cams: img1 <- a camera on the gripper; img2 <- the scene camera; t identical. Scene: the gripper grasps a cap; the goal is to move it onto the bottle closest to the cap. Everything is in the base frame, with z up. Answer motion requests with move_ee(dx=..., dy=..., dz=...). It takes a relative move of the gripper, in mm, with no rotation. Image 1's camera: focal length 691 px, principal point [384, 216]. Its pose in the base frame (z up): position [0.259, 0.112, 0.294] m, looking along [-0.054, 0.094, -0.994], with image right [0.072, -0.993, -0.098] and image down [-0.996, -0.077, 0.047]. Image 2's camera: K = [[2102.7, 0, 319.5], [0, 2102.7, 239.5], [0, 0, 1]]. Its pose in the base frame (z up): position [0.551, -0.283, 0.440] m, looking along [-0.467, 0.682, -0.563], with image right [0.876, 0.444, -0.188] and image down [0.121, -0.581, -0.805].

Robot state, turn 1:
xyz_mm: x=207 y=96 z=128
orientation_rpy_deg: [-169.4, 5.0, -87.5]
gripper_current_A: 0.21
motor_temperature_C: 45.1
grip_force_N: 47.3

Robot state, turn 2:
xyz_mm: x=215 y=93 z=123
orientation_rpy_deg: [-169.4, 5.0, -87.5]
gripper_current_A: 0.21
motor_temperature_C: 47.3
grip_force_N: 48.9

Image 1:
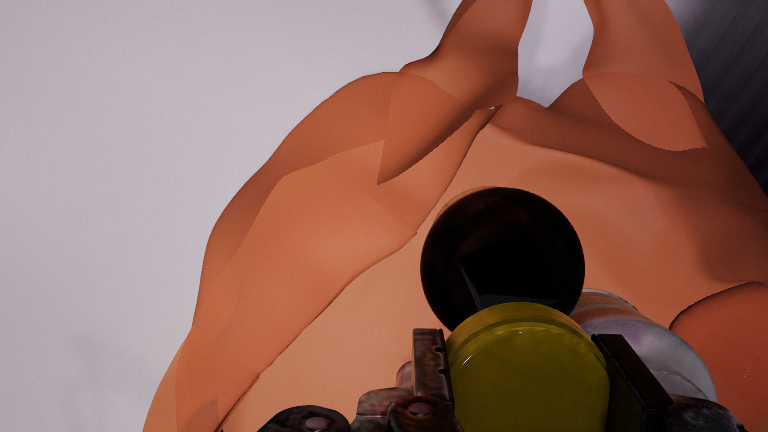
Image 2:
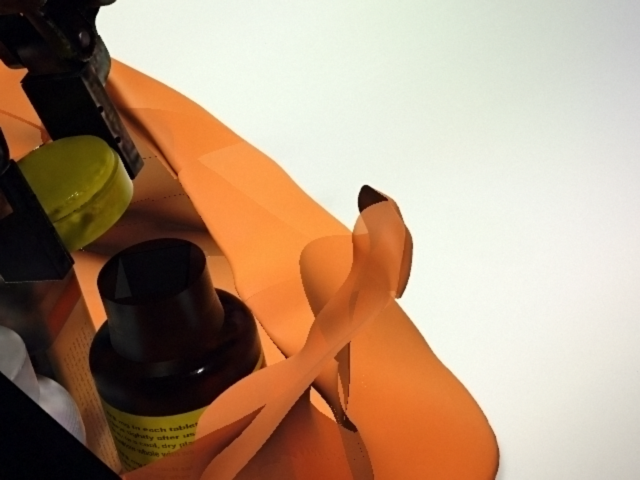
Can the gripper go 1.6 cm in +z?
move_ee(dx=0, dy=0, dz=16)

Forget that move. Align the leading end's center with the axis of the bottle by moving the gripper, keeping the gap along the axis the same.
move_ee(dx=21, dy=2, dz=0)

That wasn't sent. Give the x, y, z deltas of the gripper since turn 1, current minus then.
x=8 y=-3 z=-5
